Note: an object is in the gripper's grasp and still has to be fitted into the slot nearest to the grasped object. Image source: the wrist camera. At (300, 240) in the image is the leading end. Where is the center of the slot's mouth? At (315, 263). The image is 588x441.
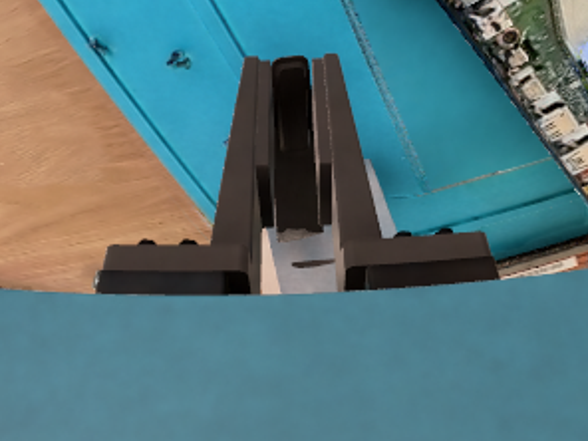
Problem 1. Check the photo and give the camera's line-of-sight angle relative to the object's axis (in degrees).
54°

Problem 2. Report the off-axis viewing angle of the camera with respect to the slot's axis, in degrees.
35°

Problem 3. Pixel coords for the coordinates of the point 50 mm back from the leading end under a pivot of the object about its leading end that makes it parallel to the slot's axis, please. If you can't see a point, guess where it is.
(324, 128)

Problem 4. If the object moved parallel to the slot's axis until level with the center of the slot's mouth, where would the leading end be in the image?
(295, 263)

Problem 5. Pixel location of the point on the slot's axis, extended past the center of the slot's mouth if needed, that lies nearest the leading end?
(321, 240)

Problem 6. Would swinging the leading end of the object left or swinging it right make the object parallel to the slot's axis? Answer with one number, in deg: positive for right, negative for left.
-13

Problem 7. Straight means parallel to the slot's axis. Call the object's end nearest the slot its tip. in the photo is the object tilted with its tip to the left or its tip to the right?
right

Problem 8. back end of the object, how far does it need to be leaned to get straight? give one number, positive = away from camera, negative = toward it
-17°

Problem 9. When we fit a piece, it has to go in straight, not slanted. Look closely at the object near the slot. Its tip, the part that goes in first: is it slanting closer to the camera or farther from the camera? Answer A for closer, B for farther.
A

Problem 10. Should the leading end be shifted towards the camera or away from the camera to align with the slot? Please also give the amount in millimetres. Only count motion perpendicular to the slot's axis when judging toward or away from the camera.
Away, 1.8 mm
